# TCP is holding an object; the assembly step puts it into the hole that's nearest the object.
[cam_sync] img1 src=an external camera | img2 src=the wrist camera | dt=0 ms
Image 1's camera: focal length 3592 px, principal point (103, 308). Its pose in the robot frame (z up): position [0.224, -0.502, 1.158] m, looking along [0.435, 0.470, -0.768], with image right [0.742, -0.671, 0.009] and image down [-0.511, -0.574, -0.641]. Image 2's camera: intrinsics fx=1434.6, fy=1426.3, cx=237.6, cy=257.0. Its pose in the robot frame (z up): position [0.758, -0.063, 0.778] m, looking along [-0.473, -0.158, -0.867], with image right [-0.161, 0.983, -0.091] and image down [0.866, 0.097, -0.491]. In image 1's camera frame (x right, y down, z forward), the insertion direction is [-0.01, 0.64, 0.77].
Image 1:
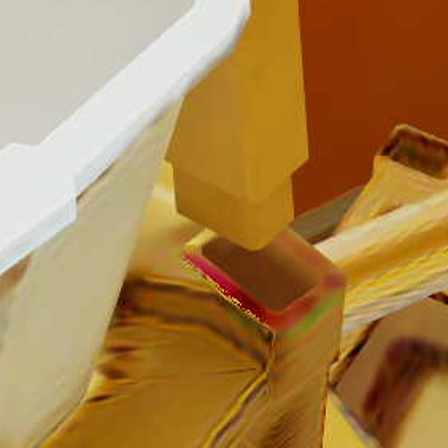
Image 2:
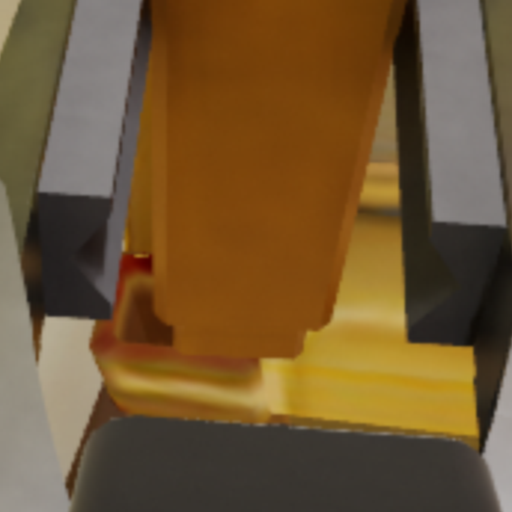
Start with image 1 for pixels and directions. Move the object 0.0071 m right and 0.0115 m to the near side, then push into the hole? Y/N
No. Tilt the object's top 6 degrees right and 5 degrees to the near side, pivoting on its leading end. Roll it 8 degrees clockwise, as seen from its top. Then make that move, and push it straight in.
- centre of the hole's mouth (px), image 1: (261, 264)
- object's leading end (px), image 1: (234, 212)
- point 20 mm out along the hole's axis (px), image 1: (265, 208)
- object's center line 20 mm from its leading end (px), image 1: (228, 150)
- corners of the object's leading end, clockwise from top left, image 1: (171, 210), (213, 172), (298, 215), (256, 253)
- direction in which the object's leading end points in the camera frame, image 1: [0.09, 0.71, 0.70]
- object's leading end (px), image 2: (238, 321)
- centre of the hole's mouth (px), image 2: (182, 311)
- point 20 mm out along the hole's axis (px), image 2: (169, 265)
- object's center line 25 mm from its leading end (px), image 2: (245, 263)
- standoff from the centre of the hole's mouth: 0.0049 m
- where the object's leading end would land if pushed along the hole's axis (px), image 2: (241, 332)
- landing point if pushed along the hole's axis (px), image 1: (233, 226)
